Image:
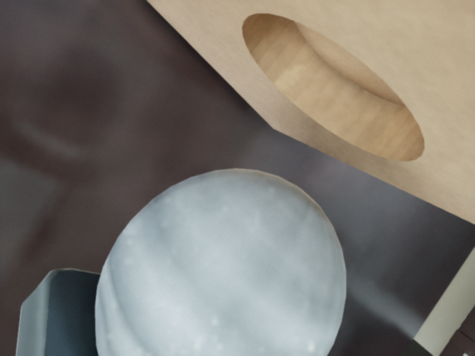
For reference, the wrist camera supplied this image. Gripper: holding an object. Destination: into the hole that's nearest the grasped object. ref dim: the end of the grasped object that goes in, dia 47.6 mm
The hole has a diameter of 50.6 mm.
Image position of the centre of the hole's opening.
(325, 94)

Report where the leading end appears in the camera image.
(308, 197)

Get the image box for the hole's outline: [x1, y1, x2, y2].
[241, 13, 424, 161]

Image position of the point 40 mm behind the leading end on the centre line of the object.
(196, 316)

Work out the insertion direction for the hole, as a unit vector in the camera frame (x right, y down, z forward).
[0.62, -0.78, 0.00]

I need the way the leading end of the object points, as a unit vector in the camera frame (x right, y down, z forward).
[0.65, -0.74, -0.18]

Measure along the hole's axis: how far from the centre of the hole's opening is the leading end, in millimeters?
21.9 mm

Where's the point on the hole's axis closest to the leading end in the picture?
(267, 166)

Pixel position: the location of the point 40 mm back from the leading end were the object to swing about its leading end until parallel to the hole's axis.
(197, 335)

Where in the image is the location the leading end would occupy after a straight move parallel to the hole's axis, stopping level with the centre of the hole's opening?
(369, 121)

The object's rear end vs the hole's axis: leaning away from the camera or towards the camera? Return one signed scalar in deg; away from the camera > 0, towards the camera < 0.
9.9

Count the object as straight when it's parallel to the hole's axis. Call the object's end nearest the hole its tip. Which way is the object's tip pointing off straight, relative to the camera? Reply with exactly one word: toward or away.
toward

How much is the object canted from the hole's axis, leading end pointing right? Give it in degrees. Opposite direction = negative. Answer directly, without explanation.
3.8

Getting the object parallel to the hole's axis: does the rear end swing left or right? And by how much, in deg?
right, 3.8°

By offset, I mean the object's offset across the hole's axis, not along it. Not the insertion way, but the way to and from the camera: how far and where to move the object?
3.2 mm farther from the camera

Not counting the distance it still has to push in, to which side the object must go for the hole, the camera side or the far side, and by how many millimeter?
To the far side, 3.2 mm.
